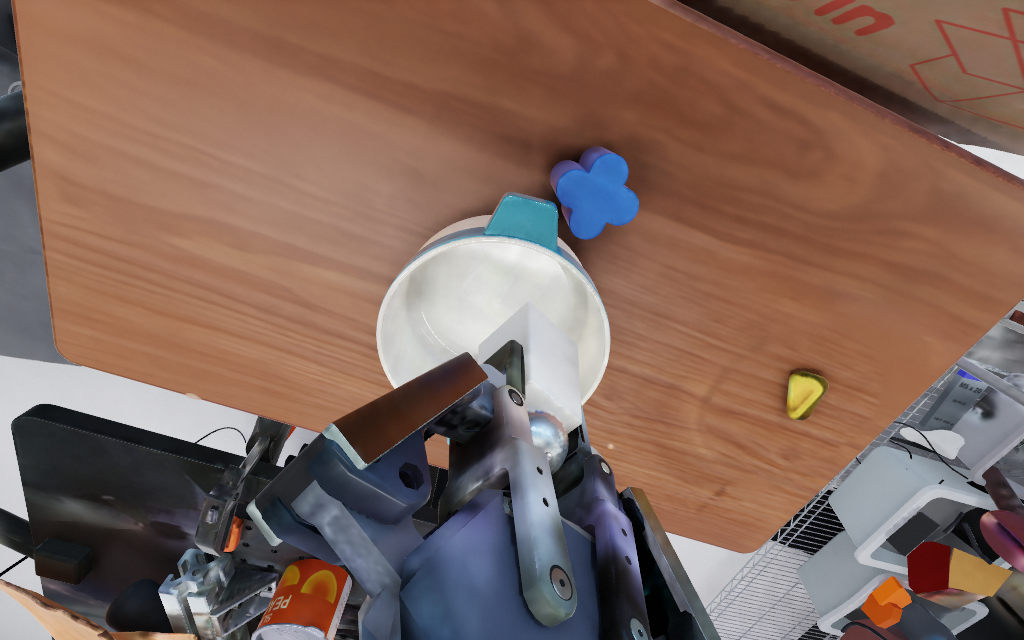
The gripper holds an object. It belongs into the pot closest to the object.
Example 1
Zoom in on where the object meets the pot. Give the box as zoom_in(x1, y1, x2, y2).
zoom_in(240, 10, 810, 580)
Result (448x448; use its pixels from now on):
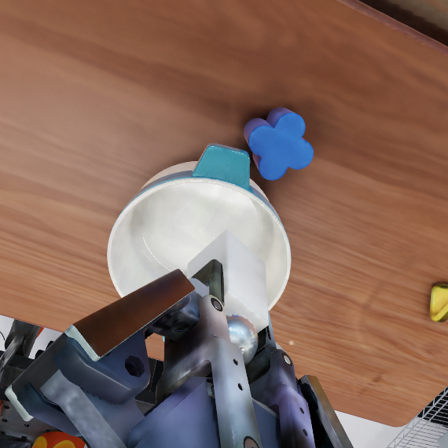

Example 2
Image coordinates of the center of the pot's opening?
[199, 267]

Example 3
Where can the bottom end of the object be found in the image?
[226, 263]

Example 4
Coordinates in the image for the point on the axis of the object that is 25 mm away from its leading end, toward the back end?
[227, 286]

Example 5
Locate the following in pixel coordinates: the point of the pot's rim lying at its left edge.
[111, 265]

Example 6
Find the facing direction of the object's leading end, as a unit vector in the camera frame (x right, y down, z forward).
[0.01, -0.46, 0.89]

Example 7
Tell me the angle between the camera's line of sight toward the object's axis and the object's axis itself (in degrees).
31 degrees

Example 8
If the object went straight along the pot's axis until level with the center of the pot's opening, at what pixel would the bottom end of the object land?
[225, 254]

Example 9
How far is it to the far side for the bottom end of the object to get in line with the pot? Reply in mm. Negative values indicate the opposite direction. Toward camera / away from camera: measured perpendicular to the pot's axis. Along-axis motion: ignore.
11

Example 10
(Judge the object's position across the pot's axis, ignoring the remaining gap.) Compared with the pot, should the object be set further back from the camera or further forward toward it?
Further back

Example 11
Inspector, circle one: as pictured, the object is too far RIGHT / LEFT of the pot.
Right

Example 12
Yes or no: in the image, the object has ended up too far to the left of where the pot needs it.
No
